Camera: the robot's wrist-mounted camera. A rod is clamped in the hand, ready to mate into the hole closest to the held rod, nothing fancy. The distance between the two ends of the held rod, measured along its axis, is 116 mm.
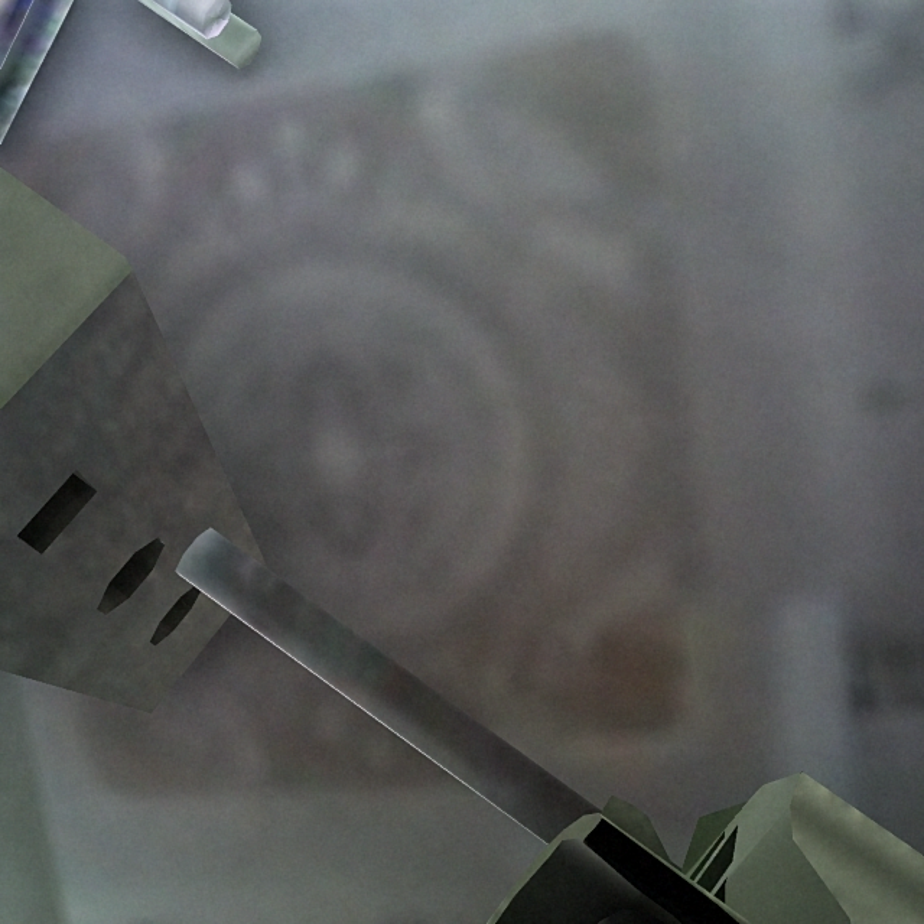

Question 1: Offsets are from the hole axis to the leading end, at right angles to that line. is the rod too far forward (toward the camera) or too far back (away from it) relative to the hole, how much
too far forward, 3.1 mm
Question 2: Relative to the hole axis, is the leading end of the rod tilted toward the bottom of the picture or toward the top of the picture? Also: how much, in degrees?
1° down
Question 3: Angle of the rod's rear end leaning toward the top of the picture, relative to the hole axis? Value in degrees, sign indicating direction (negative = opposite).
+1
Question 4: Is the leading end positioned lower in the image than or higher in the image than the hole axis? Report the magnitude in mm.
4.7 mm higher
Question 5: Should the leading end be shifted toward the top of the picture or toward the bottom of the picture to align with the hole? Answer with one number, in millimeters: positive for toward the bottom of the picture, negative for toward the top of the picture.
+4.7
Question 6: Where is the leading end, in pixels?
(194, 551)
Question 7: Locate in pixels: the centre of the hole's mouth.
(131, 576)
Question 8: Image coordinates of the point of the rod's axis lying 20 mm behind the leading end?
(392, 694)
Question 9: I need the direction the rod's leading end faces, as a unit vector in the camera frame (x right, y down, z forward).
[-0.82, -0.57, 0.10]
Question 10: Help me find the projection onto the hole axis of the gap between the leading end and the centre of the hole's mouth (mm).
3.6
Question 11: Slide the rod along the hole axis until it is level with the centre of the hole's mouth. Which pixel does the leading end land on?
(160, 525)
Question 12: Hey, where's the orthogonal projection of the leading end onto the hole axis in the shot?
(165, 601)
